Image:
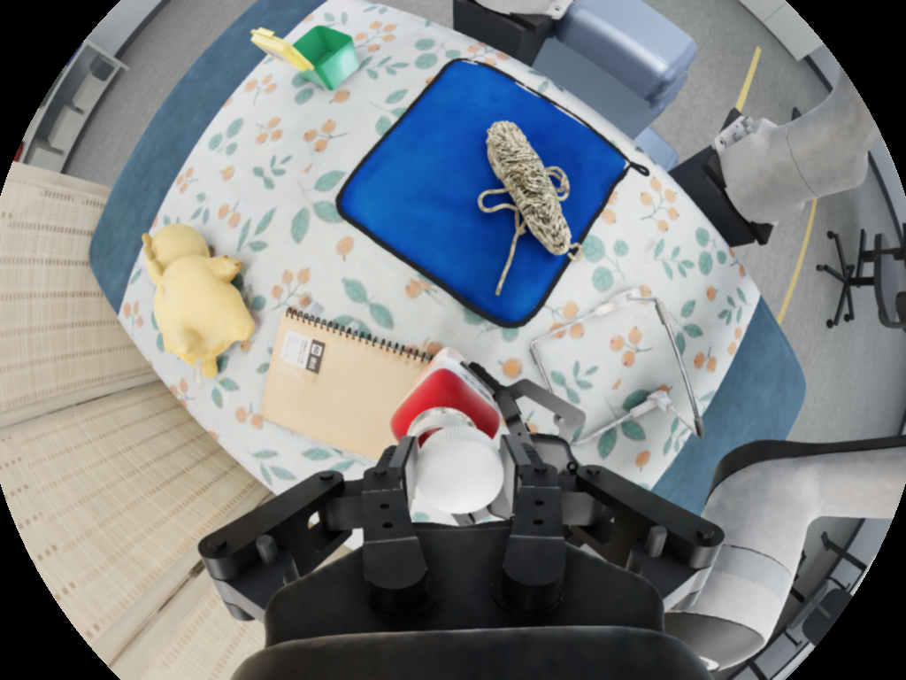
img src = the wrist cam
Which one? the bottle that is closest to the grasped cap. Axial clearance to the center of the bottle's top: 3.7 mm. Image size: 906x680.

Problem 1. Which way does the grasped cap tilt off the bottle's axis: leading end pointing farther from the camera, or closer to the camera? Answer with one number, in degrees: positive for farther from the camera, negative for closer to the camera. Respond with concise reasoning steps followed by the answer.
Leading end at (459, 463)
10 mm back along its center line: (459, 472)
If it were straight, that would be at (459, 472)
The difference has a component of 0.1 px closer to the camera
At about 1.85 px/mm, that's 0.1 / 1.85 = 0.1 mm
Its rear end leans asin(0.1 / 10) = 1° that way, so its leading end points farther from the camera
Final answer: +1
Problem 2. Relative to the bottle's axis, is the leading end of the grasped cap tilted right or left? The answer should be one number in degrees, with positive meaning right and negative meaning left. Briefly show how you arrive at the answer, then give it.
Leading end at (459, 463)
10 mm back along its center line: (459, 472)
If it were straight, that would be at (459, 472)
The difference has a component of 0.0 px right
At about 2.15 px/mm, that's 0.0 / 2.15 = 0.0 mm
Its rear end leans asin(0.0 / 10) = 0° that way
Final answer: 0
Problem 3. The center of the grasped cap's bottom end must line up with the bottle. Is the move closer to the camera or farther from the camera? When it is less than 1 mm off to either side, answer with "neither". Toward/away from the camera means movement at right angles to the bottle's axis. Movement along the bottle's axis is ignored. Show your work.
Leading end at (459, 463), bottle at (441, 454)
Gap along the axis ≈ 3.7 mm
Pushed straight on, it lands at (459, 460)
Its miss has a component of 4.7 px farther from the camera
Scale that way ≈ 1.77 px/mm
Offset = 4.7 / 1.77 = 2.7 mm
Final answer: closer
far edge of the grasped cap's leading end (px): (457, 497)
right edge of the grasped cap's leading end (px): (500, 463)
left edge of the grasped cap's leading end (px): (417, 461)
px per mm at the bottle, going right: 2.0
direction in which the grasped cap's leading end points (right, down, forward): [0.01, -0.07, 1.00]
